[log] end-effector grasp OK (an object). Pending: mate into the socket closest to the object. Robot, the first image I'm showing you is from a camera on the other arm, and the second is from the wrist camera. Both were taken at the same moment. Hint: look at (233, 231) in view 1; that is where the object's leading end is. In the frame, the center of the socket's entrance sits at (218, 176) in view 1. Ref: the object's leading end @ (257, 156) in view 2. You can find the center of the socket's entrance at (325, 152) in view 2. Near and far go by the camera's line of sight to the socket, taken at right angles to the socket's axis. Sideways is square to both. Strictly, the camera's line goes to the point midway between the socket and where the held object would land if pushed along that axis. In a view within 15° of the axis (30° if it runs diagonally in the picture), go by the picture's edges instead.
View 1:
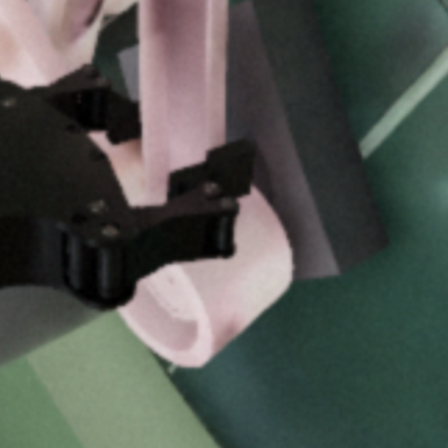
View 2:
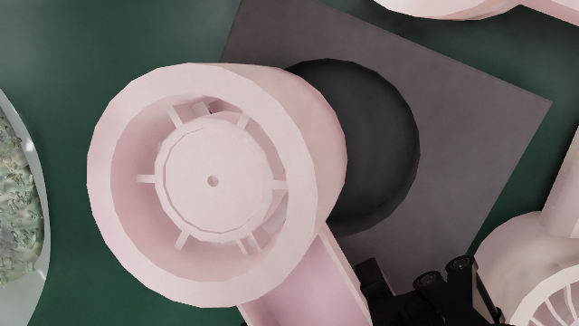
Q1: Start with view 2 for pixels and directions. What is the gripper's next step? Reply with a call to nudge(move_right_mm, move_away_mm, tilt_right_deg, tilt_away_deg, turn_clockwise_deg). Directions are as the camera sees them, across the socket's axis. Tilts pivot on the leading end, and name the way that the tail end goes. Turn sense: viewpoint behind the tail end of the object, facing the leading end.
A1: nudge(20.5, -8.7, 9, 1, 0)
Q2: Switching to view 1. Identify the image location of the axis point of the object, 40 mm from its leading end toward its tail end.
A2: (165, 284)
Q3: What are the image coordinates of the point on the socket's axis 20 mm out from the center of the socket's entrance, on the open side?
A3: (181, 192)
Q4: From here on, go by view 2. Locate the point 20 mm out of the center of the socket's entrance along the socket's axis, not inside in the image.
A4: (322, 168)
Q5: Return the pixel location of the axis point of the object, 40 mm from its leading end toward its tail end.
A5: (208, 183)
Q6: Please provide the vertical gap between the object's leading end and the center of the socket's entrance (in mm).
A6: 8.3 mm
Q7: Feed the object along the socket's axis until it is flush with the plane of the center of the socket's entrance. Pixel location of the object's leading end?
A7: (261, 150)
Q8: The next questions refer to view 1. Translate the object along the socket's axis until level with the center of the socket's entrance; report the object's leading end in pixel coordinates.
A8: (248, 224)
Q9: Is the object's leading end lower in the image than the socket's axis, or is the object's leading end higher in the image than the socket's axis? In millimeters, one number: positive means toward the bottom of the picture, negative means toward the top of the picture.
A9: 21.5
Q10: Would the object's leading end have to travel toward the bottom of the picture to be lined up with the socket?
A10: no
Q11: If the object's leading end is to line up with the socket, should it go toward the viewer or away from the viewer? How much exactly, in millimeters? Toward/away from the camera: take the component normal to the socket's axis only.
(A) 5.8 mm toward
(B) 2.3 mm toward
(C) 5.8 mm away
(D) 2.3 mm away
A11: C
